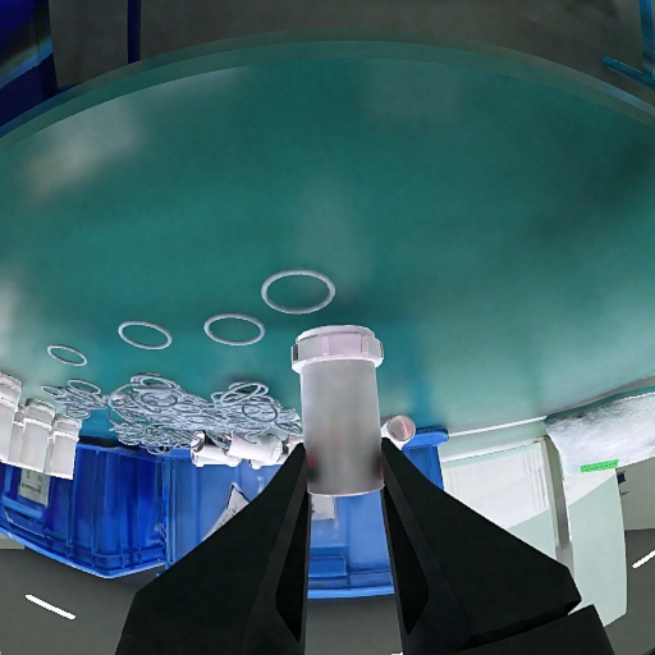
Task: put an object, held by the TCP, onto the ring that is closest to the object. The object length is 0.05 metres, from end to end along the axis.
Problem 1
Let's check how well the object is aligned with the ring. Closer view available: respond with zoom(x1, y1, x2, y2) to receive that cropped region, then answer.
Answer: zoom(150, 220, 450, 520)
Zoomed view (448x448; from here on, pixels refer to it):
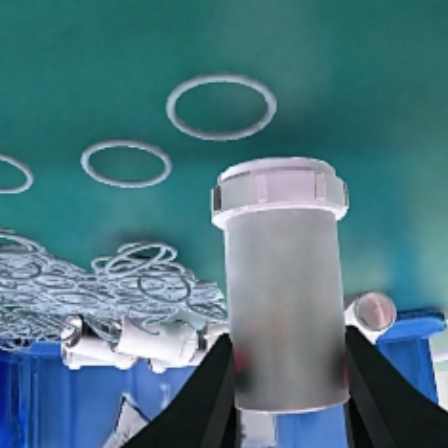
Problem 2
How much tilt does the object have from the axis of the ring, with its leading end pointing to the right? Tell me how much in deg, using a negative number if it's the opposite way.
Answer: 0
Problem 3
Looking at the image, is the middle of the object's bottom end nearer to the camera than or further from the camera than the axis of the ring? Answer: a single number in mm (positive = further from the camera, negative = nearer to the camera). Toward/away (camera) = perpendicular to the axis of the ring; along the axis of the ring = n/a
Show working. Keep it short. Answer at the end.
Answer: Leading end at (276, 175), ring at (221, 112)
Gap along the axis ≈ 10.5 mm
Pushed straight on, it lands at (273, 135)
Its miss has a component of 26.3 px further from the camera
Scale that way ≈ 2.45 px/mm
Offset = 26.3 / 2.45 = 10.7 mm
Final answer: 10.7
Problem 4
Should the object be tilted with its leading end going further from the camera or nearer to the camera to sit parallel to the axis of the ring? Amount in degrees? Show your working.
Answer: If it were straight, the object would be seen about 62° from end-on
It's seen about 73° from end-on
Its rear end leans 73 - 62 = 11° further from the camera, so its leading end points nearer to the camera
Final answer: further, 11 degrees
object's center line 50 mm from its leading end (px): (292, 401)
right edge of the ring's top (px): (276, 109)
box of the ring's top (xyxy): [165, 76, 276, 141]
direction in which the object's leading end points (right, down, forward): [-0.06, -0.95, 0.31]
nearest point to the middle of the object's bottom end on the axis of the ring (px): (221, 153)
